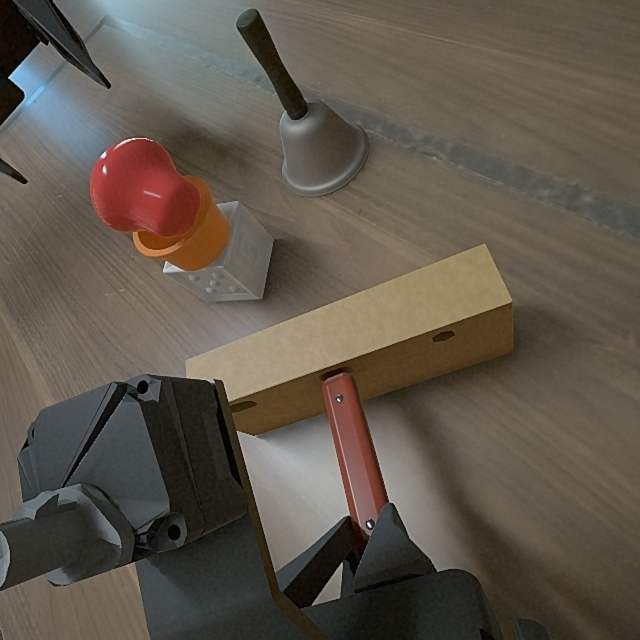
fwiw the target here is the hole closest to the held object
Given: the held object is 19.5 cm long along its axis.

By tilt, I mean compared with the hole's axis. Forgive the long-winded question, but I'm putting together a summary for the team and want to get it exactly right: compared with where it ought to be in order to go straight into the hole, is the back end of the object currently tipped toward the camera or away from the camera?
Toward
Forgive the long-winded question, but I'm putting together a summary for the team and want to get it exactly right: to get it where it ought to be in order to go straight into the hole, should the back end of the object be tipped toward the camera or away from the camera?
Away
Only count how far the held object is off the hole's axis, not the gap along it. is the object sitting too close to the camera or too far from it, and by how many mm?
too close to the camera, 4.0 mm
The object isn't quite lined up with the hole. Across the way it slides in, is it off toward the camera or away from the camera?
toward
